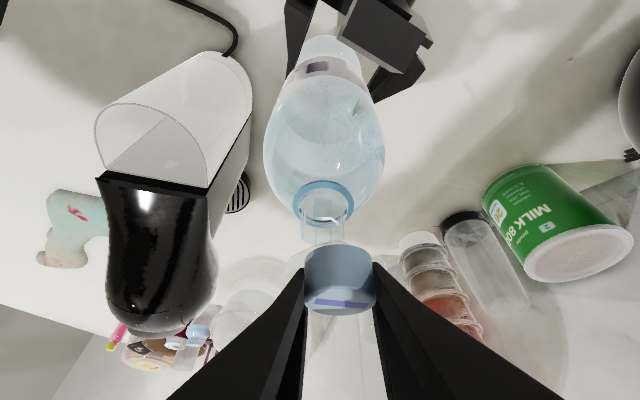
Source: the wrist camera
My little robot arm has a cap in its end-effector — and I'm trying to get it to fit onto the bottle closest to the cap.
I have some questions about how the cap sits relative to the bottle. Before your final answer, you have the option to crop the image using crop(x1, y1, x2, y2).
crop(270, 190, 410, 330)
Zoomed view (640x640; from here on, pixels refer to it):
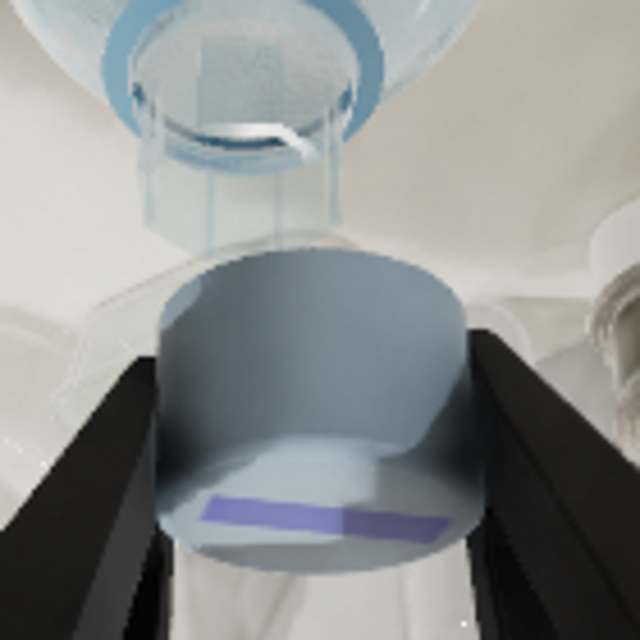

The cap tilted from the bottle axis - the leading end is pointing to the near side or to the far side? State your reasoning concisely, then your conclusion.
Leading end at (311, 333)
10 mm back along its center line: (315, 436)
If it were straight, that would be at (315, 430)
The difference has a component of 7.1 px to the far side
At about 6.3 px/mm, that's 7.1 / 6.3 = 1.1 mm
Its tail end leans asin(1.1 / 10) = 6° that way, so its leading end points to the near side
Answer: near side
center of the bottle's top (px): (241, 197)
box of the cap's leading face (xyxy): [157, 247, 466, 403]
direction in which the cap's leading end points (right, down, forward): [0.01, -0.73, 0.68]
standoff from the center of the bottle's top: 17.2 mm
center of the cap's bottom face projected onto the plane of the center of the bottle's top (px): (305, 194)
